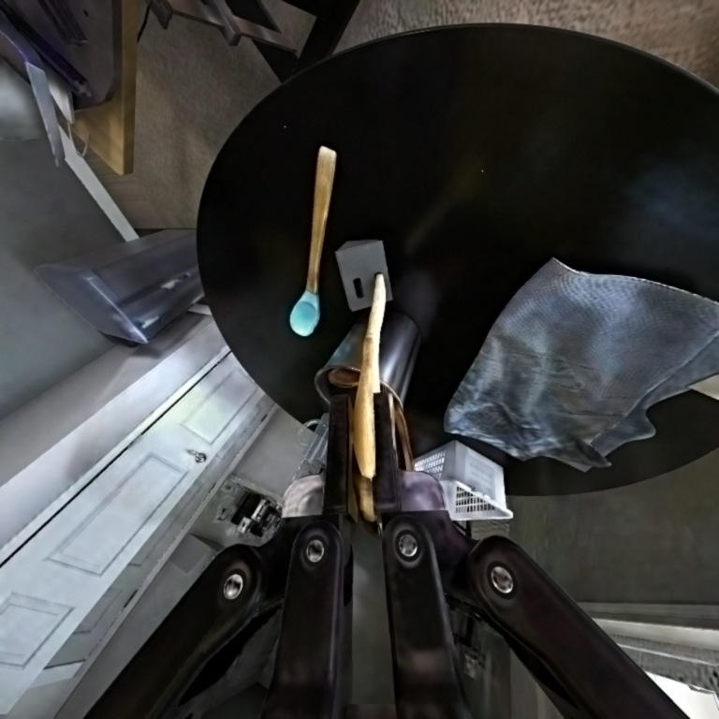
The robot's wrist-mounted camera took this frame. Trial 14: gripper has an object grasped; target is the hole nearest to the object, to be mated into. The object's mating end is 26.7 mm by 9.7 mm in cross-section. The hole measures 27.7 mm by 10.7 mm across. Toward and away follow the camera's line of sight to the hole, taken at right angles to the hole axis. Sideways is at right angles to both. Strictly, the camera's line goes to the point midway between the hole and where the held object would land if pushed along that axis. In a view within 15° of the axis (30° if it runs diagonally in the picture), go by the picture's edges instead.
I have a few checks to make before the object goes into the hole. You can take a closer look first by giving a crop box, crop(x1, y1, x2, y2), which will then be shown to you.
crop(340, 240, 440, 340)
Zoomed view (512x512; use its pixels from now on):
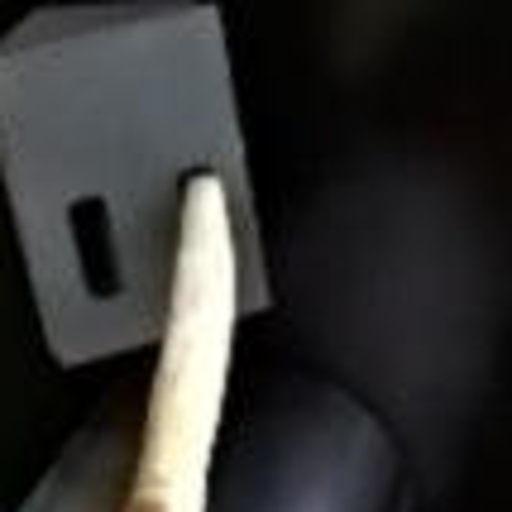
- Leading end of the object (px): (210, 224)
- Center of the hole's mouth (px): (204, 218)
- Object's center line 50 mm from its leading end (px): (205, 276)
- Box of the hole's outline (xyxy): [177, 166, 228, 269]
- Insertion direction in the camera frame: [-0.17, -0.42, 0.89]
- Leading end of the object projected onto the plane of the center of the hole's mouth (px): (202, 220)
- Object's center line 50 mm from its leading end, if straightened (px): (263, 253)
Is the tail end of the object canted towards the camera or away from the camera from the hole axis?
Towards
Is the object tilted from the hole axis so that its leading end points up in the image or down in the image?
Up
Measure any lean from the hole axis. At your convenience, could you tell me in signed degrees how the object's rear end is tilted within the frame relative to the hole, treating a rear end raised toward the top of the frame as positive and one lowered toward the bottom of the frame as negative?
-12°
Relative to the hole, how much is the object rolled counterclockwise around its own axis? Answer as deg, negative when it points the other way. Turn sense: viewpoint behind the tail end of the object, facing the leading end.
0
